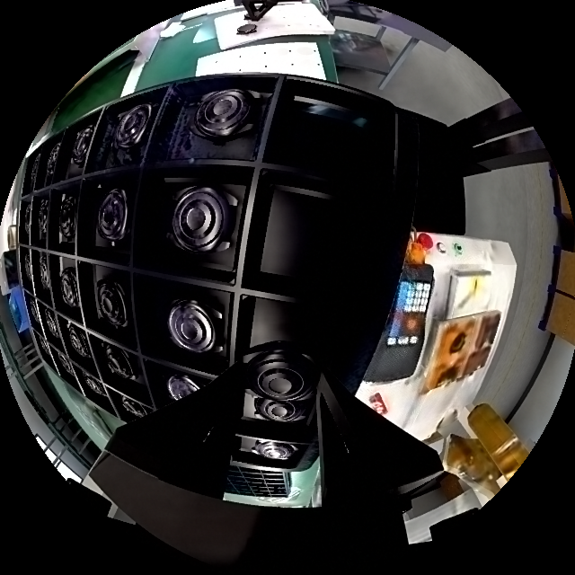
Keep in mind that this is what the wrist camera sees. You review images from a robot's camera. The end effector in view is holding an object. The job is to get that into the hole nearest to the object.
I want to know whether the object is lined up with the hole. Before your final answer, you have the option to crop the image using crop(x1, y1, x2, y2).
crop(150, 220, 410, 480)
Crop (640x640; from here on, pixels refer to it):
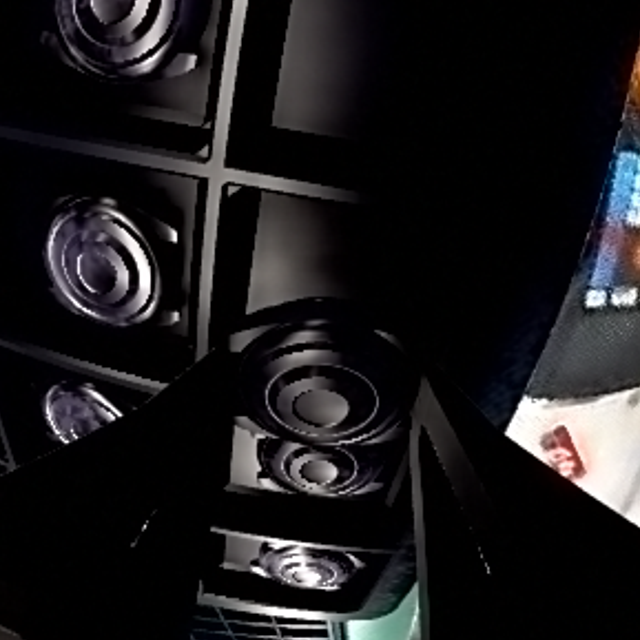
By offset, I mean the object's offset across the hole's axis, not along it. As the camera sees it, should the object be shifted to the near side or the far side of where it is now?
the near side
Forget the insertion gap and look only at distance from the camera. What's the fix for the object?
Move it toward the camera.
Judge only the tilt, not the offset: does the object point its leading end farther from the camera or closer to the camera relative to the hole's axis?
Closer
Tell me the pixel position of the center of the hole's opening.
(357, 330)
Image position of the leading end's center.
(324, 365)
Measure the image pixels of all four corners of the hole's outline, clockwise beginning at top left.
(223, 182), (533, 234), (458, 432), (206, 398)
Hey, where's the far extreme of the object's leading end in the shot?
(326, 422)
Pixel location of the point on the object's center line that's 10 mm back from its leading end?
(322, 398)
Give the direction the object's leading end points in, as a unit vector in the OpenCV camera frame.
[0.03, -0.36, 0.93]
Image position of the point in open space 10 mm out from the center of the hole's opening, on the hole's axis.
(358, 356)
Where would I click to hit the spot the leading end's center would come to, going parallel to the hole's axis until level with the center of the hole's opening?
(326, 341)
